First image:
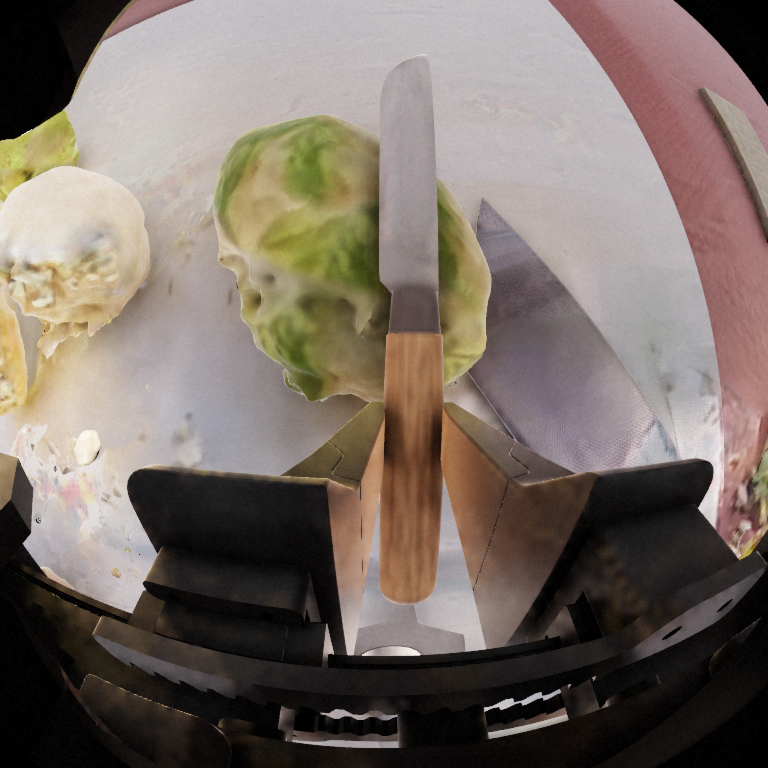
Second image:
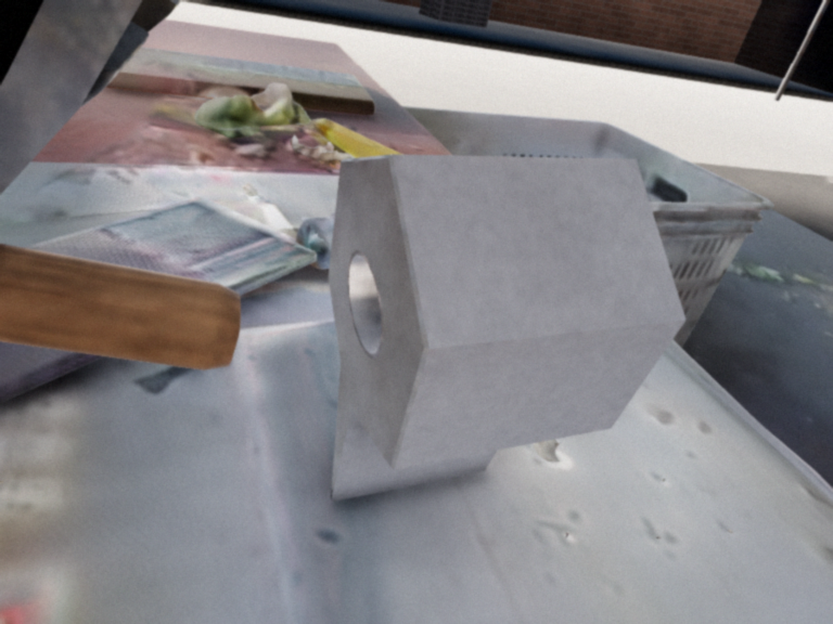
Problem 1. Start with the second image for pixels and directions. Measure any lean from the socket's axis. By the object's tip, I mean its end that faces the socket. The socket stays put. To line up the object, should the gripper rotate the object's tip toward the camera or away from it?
Rotate the tip 4.5° toward the camera.
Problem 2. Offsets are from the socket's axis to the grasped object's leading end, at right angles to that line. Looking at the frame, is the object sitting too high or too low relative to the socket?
Too low
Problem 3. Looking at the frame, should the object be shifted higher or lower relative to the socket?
Higher
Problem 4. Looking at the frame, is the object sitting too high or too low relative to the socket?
Too low
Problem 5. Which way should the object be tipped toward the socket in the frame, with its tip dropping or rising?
rising
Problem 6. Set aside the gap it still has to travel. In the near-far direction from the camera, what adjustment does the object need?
Move it nearer the camera.
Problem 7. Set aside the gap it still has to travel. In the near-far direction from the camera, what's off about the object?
It's too far from the camera.
